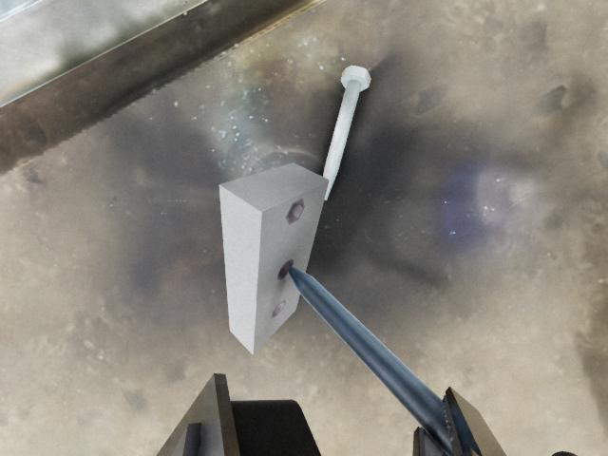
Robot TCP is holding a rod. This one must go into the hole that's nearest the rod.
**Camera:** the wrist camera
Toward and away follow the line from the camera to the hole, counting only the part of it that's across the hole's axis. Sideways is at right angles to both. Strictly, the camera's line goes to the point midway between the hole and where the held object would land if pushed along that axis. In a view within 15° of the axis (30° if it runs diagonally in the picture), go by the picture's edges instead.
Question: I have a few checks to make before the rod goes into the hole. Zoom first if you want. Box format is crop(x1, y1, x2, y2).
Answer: crop(260, 230, 360, 330)
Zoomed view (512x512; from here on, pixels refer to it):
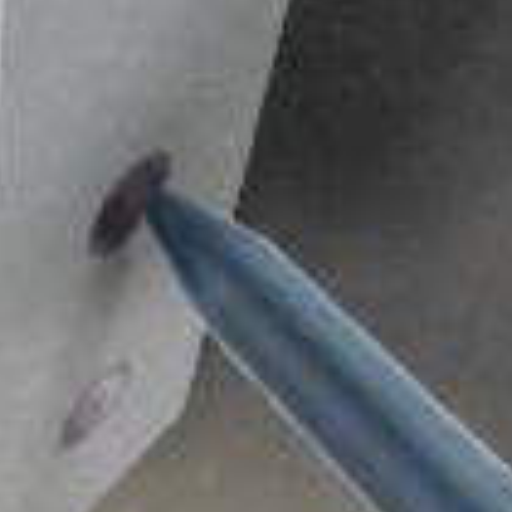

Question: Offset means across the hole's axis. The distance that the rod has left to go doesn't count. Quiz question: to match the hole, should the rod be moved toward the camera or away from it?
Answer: Away from it

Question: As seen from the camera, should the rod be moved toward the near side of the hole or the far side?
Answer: far

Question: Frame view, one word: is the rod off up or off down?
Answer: up

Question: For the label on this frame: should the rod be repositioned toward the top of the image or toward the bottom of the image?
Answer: Bottom

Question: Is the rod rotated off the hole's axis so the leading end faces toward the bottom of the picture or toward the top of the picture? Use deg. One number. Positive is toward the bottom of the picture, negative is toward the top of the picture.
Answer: -7

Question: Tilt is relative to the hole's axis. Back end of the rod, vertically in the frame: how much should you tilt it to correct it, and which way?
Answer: 7°, up

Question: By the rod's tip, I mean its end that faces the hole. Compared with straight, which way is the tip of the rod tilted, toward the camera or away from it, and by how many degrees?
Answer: Away from the camera, 15°

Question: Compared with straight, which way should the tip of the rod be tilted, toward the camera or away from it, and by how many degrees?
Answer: Toward the camera, 15°
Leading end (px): [154, 199]
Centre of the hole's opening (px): [130, 204]
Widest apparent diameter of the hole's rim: 106 px
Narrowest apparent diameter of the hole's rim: 39 px
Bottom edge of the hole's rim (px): [98, 247]
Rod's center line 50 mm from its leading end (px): [382, 432]
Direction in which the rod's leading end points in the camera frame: [-0.61, -0.46, 0.64]
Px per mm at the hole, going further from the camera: 2.4
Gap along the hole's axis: 0.0044 m
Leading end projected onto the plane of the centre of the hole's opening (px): [132, 183]
